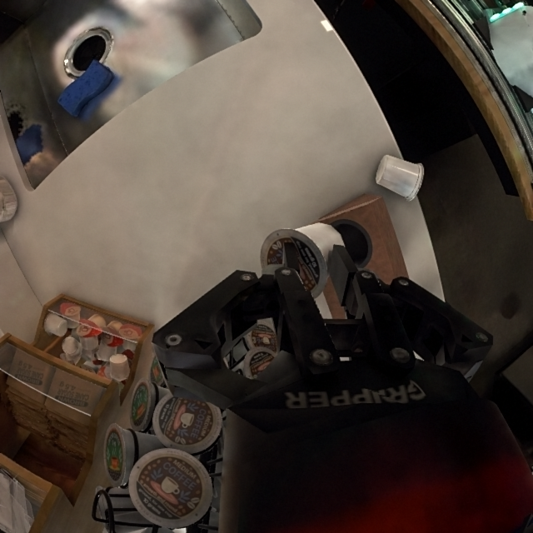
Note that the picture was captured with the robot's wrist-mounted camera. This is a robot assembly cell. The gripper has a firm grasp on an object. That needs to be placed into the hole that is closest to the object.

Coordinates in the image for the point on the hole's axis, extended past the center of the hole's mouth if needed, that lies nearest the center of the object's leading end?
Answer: (318, 268)

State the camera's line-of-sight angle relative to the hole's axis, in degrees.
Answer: 27°

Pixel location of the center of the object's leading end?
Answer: (323, 246)

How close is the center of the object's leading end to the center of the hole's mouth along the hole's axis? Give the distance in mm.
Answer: 61.8 mm

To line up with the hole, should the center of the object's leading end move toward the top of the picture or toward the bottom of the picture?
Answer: Down

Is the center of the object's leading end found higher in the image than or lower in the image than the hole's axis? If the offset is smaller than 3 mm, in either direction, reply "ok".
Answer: Higher

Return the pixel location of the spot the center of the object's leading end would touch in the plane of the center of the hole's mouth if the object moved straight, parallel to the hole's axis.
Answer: (350, 227)

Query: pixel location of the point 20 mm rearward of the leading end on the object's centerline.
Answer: (310, 254)

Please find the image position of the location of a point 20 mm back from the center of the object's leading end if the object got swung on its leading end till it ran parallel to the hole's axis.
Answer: (310, 254)

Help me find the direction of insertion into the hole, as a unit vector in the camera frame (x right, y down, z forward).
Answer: [0.59, -0.35, 0.73]

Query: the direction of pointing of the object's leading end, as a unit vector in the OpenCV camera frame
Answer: [0.60, -0.35, 0.72]
